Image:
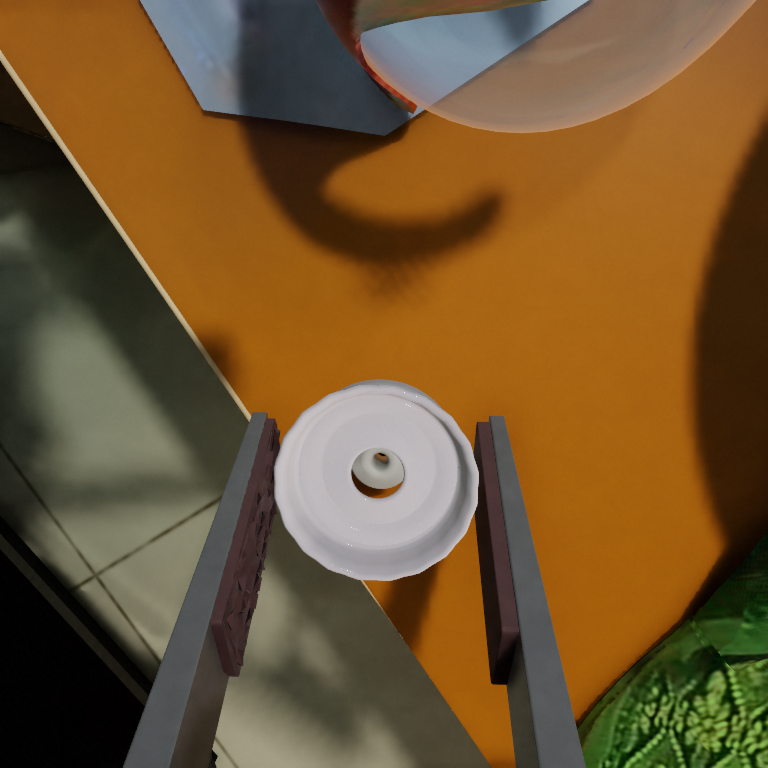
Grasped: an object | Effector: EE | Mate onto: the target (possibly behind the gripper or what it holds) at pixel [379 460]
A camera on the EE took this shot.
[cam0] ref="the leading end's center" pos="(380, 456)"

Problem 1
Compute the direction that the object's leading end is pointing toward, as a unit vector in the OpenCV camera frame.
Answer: [0.04, -0.18, 0.98]
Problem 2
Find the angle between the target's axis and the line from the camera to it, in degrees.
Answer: 19
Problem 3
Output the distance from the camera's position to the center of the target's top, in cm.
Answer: 17.2 cm
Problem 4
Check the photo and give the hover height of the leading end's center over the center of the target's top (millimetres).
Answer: 3
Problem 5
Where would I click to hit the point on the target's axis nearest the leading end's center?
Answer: (378, 464)
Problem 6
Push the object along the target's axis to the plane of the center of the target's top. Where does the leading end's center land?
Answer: (381, 452)
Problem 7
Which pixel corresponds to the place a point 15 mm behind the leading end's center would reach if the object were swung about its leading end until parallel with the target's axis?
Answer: (372, 475)
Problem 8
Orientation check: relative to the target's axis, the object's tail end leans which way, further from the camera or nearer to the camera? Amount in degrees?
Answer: 2 degrees nearer
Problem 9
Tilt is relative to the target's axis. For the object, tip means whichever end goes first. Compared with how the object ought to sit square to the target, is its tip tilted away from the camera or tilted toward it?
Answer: Away from the camera
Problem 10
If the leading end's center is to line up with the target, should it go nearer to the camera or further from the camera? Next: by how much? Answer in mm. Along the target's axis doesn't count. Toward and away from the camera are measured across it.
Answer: 2 mm further
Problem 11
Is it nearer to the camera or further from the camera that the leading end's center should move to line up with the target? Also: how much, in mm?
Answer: 2 mm further
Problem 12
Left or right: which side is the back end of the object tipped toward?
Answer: Right
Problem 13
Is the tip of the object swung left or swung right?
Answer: It's swung left.
